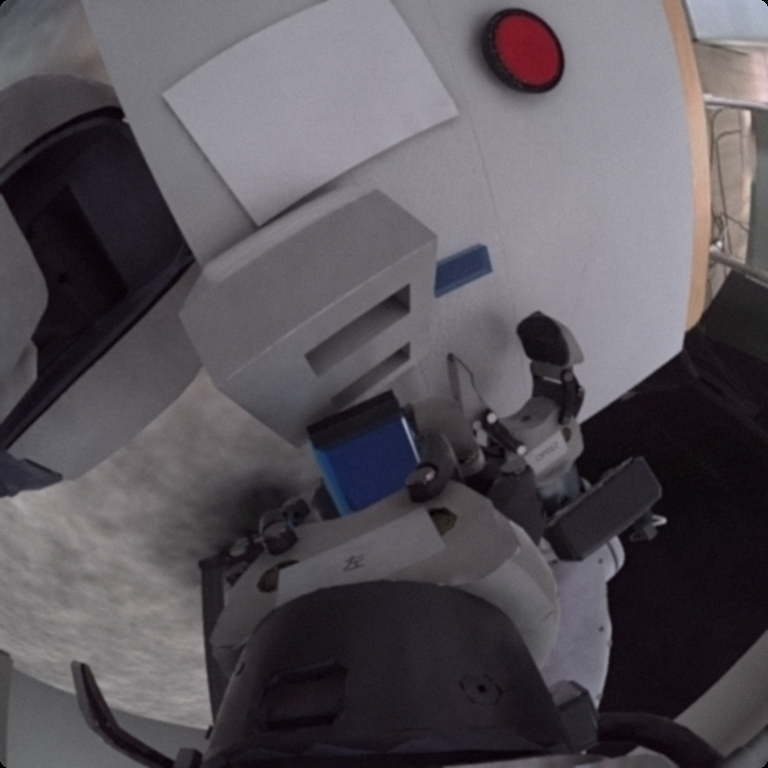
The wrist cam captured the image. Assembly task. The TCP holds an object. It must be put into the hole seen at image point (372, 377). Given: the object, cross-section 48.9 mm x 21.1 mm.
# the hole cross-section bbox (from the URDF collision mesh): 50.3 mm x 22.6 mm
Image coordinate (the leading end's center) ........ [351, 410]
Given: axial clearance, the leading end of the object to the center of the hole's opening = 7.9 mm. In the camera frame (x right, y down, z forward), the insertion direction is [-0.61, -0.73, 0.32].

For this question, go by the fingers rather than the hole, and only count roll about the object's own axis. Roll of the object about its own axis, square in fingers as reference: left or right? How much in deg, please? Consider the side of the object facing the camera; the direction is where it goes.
1° right
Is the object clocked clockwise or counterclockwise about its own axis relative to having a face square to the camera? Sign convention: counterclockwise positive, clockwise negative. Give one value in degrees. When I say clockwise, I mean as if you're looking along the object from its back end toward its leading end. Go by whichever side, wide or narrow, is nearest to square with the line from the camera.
7
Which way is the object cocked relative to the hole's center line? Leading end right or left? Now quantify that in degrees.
15° right
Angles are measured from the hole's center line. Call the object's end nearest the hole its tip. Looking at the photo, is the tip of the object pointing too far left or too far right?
It's pointing too far right.
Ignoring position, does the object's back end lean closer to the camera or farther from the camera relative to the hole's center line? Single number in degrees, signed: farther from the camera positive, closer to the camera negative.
1
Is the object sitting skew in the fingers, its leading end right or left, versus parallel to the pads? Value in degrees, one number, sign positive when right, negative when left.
-1
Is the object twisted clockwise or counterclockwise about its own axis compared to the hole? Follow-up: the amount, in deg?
6° counterclockwise
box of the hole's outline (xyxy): [329, 340, 410, 412]
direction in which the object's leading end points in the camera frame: [-0.39, -0.87, 0.32]
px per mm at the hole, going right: 1.9
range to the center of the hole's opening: 19.5 cm
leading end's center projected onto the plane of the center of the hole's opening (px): [342, 399]
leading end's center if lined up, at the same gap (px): [382, 388]
